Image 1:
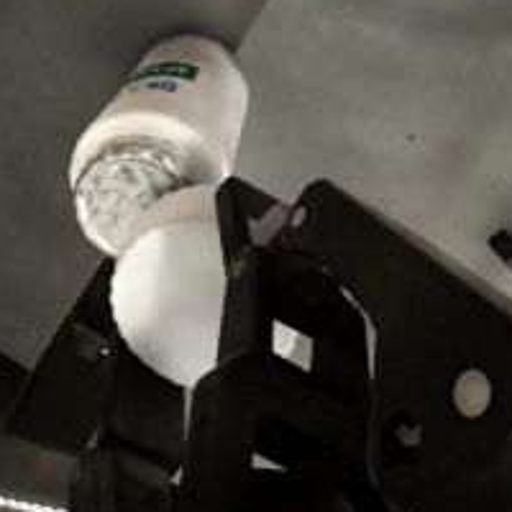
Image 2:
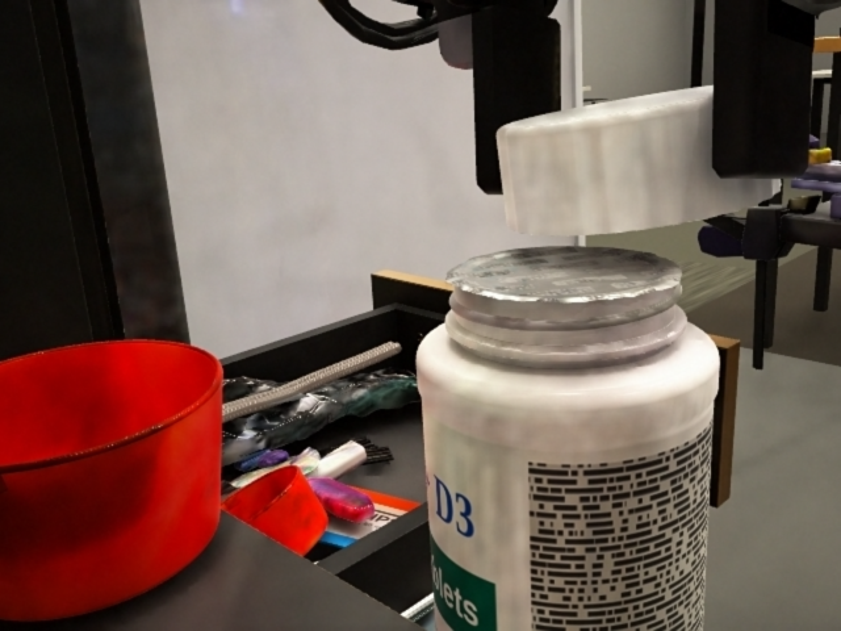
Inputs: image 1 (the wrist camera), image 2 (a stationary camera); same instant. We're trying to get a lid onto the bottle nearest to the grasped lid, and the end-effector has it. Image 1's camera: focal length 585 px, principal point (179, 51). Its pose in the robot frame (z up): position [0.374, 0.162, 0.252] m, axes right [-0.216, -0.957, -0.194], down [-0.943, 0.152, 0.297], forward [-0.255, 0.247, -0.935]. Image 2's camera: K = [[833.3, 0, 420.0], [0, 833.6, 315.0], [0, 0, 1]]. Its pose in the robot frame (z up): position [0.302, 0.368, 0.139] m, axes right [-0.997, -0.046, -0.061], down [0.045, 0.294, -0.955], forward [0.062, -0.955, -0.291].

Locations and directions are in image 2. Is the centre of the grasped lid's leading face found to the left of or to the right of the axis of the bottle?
Right
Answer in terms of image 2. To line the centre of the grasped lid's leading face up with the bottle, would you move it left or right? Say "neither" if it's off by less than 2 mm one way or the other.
Left
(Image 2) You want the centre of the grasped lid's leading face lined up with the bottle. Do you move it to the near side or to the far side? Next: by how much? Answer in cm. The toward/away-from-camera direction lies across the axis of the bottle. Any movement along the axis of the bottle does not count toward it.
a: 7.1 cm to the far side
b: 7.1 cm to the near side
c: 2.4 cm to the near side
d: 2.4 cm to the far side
c
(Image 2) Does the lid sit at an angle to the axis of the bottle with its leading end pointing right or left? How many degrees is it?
7.0° right
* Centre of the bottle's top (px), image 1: (135, 210)
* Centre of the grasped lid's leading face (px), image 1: (212, 268)
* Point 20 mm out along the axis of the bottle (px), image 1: (116, 251)
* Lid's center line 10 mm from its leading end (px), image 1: (207, 287)
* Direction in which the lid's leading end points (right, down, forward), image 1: [0.19, -0.18, 0.97]
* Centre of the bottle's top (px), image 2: (562, 267)
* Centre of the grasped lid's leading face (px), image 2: (638, 205)
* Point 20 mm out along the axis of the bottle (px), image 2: (561, 151)
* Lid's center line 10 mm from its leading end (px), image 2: (632, 153)
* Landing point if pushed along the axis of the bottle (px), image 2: (637, 237)
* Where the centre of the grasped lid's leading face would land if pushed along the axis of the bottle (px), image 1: (215, 254)
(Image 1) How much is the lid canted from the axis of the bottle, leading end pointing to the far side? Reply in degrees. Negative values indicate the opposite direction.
6.8
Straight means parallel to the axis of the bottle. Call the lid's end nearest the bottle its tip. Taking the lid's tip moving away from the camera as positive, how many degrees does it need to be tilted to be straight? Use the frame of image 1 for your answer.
-6.8°
